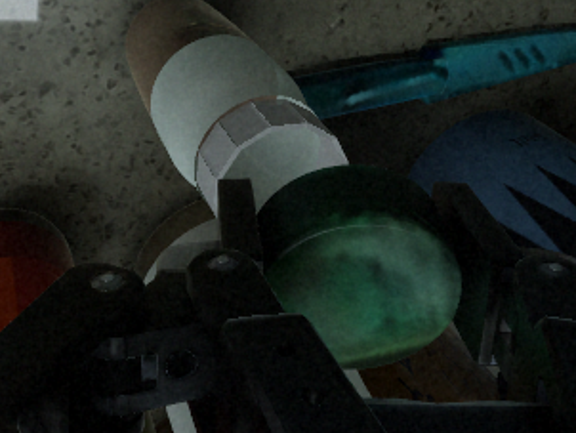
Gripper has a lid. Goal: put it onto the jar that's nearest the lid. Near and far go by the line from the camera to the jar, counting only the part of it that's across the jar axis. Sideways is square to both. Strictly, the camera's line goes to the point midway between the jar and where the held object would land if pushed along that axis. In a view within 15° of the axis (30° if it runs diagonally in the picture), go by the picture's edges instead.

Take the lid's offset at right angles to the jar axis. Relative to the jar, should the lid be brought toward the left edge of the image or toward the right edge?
It should be brought toward the left edge.

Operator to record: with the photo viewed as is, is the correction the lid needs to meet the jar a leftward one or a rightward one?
Leftward

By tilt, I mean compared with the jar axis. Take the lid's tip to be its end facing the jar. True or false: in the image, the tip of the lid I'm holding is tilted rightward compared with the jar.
True
